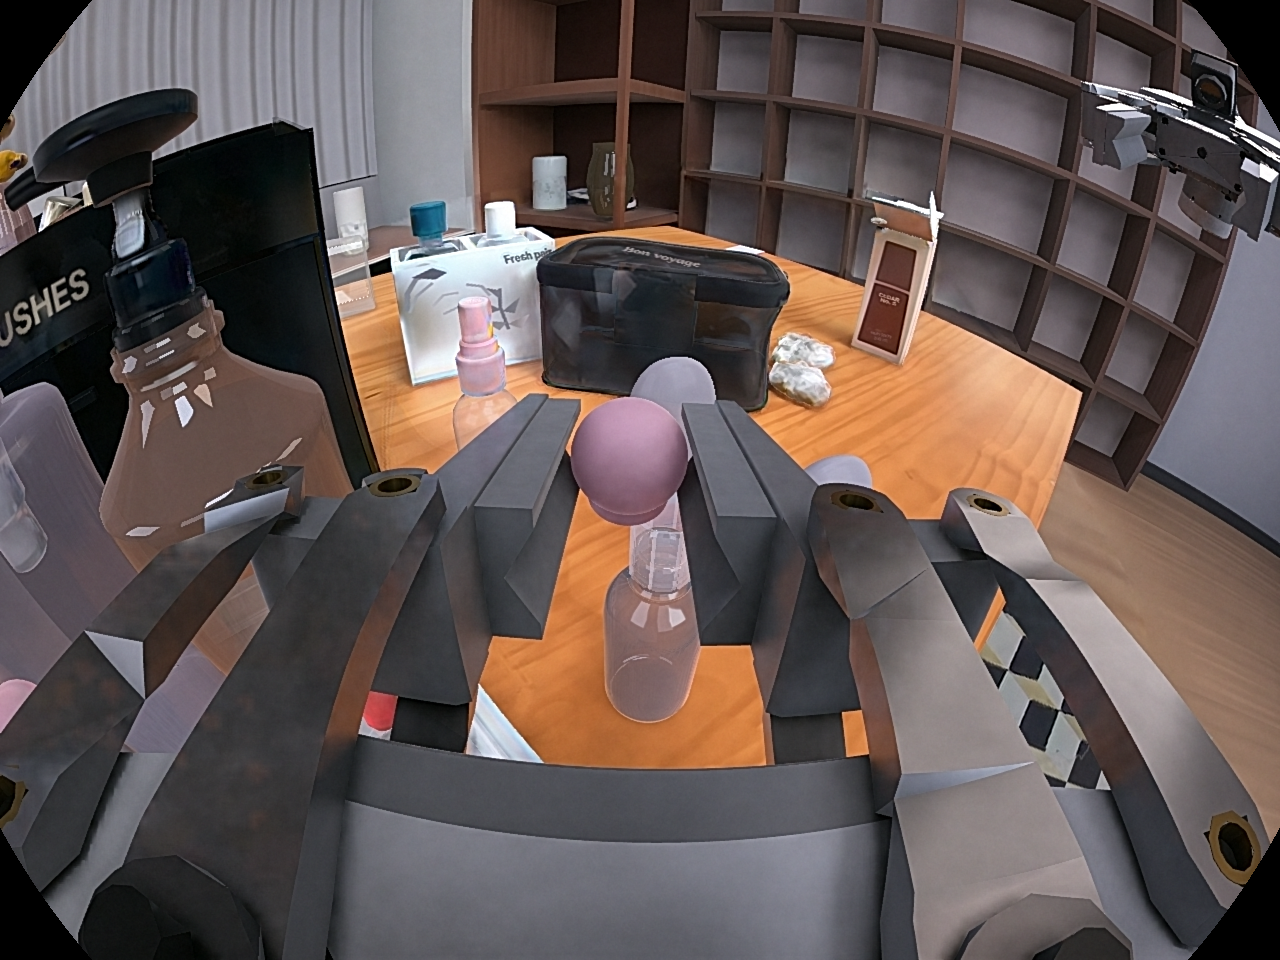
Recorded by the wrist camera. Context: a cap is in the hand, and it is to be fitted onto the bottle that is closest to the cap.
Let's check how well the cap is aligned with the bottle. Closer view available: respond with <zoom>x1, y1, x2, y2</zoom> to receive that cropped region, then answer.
<zoom>520, 350, 740, 570</zoom>
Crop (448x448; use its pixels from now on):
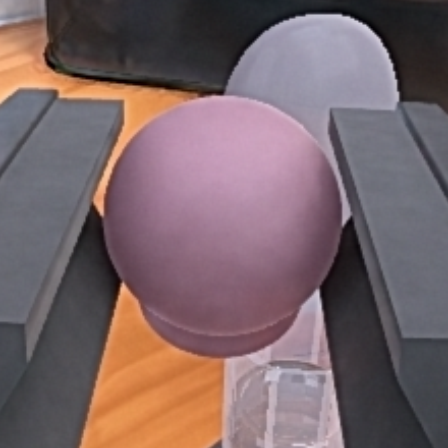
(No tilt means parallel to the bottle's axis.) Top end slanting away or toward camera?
toward
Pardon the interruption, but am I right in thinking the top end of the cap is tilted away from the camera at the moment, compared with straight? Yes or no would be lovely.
No
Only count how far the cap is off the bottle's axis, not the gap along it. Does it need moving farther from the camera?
Yes.
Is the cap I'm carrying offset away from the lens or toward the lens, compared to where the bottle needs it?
It's offset toward the lens.
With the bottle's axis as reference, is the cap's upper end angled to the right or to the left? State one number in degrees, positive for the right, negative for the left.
0
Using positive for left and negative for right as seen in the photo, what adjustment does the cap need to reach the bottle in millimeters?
-9.7 mm
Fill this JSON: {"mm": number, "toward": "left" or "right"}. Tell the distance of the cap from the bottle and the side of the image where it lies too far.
{"mm": 9.7, "toward": "left"}
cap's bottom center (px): (220, 289)
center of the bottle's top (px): (300, 326)
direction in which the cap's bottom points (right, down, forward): [-0.04, 0.62, 0.78]
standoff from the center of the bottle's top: 5.3 mm
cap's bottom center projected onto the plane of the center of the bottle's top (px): (218, 324)
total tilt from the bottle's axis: 13°
